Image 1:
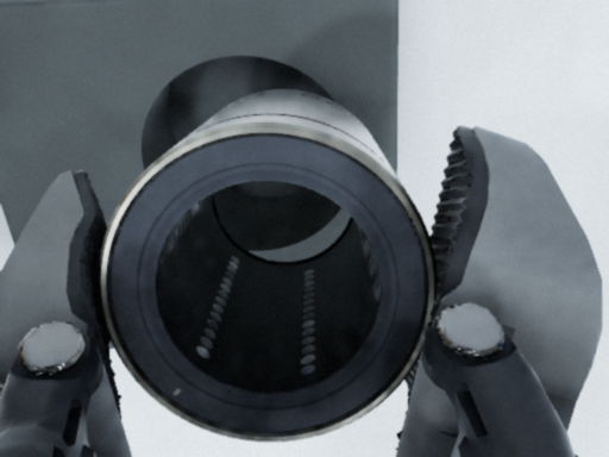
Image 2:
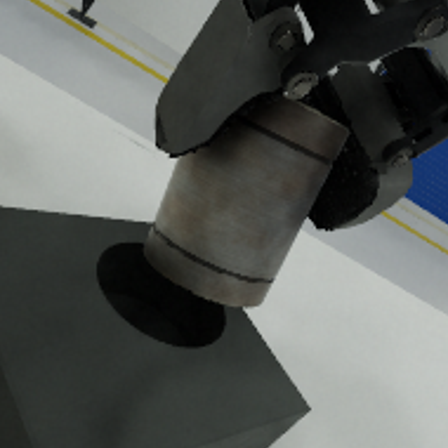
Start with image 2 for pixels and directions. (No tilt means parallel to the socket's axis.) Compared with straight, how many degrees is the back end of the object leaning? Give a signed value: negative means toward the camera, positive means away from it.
+13°
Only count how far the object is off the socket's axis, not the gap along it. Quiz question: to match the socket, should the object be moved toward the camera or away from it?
Toward it
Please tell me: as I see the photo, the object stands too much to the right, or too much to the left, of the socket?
Too much to the right
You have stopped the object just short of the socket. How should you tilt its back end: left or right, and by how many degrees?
Right, 11°
